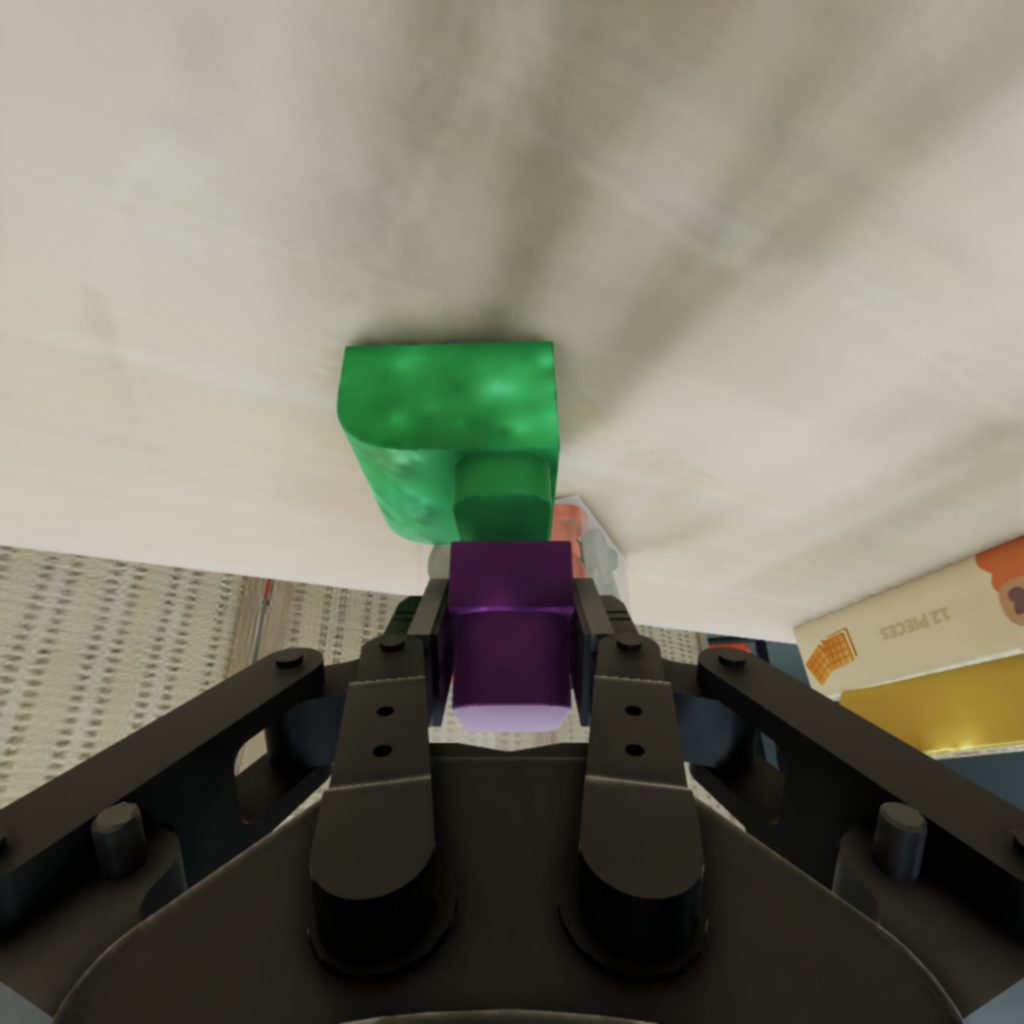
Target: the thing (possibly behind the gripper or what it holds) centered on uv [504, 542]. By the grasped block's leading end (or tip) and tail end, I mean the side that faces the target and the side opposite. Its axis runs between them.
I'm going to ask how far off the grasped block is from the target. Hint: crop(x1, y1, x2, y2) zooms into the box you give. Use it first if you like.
crop(320, 490, 670, 840)
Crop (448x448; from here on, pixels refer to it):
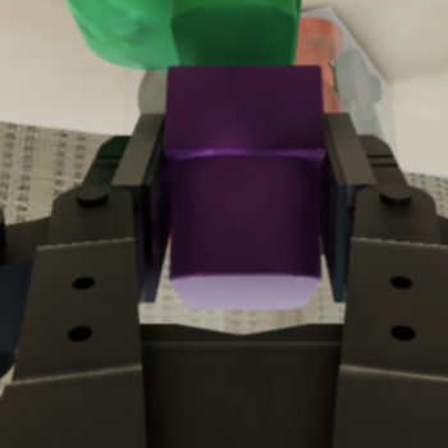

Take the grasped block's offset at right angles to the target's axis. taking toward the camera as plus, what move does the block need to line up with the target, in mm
+3 mm

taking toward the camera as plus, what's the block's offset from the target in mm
-3 mm

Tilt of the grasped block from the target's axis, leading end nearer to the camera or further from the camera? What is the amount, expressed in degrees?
Nearer, 1°

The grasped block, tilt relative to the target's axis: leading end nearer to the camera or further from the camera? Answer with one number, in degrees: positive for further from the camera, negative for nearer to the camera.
-1

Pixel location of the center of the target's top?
(235,66)

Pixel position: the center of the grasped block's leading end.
(244,118)

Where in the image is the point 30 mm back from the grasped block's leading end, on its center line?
(245,250)

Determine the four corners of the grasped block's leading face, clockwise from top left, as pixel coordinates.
(166,65), (322,64), (300,157), (188,157)

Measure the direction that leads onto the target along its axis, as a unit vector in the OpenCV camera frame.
[-0.02, -0.88, 0.47]

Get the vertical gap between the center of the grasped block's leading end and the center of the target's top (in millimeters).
12 mm

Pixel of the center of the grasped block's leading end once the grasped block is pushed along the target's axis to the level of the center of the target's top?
(243,71)

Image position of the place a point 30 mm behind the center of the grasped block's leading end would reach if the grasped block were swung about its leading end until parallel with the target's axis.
(247,250)
